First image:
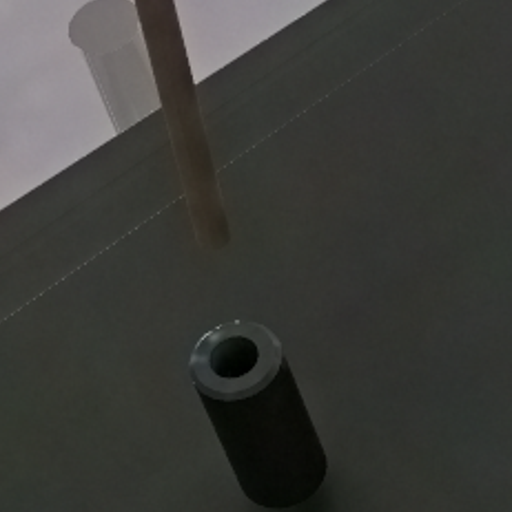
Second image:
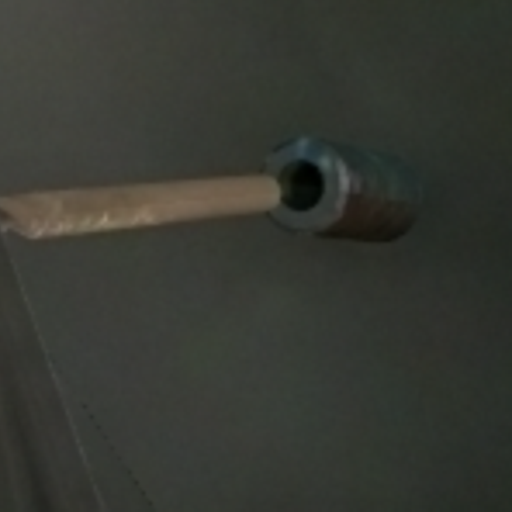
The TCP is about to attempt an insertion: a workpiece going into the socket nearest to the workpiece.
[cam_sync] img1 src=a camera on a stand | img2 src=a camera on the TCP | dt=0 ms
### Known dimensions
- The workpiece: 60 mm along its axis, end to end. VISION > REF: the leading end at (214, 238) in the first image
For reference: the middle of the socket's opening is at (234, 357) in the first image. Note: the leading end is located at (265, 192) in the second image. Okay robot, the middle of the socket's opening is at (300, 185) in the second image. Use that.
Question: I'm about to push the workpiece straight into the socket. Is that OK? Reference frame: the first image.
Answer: No. Tilt the workpiece's tail end 5.3° left, pivoting on its leading end. Move the workpiece 1.9 mm left and 1.5 mm toward the camera. Then guide it straight in.
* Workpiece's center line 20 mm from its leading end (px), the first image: (165, 43)
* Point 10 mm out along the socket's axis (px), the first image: (197, 273)
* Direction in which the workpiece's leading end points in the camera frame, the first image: [0.16, 0.56, 0.81]
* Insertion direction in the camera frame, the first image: [0.25, 0.55, 0.80]
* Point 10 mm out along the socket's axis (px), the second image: (238, 175)
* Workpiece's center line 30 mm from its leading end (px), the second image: (28, 217)
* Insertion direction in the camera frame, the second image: [0.46, 0.17, 0.87]
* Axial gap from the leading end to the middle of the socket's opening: 10.7 mm
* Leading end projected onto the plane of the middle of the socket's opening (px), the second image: (331, 202)
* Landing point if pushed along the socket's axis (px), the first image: (252, 329)

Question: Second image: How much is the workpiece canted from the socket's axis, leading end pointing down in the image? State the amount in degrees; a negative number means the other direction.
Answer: -5.4
